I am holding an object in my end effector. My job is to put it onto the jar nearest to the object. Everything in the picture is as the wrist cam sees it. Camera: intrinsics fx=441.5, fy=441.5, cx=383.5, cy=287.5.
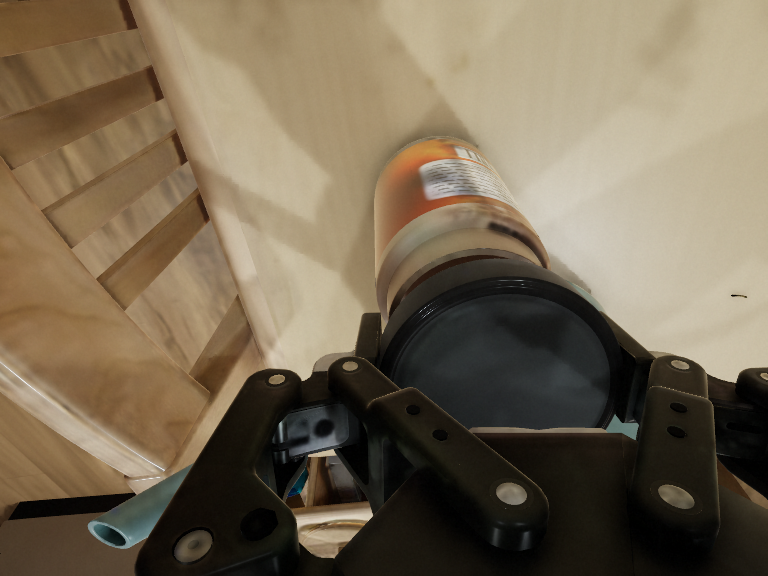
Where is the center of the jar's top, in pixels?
(472, 321)

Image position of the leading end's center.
(487, 364)

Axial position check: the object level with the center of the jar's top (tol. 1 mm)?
No

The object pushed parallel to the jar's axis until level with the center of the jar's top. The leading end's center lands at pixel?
(472, 312)

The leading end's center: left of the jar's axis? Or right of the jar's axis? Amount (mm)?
Right, 1.0 mm

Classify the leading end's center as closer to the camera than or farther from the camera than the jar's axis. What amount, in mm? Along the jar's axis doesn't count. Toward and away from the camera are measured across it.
Closer, 4.3 mm

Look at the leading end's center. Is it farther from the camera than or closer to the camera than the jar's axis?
Closer

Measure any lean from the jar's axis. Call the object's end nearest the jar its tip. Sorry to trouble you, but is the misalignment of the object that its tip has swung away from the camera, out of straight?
Yes

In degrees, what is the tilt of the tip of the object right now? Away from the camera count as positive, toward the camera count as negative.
+15°
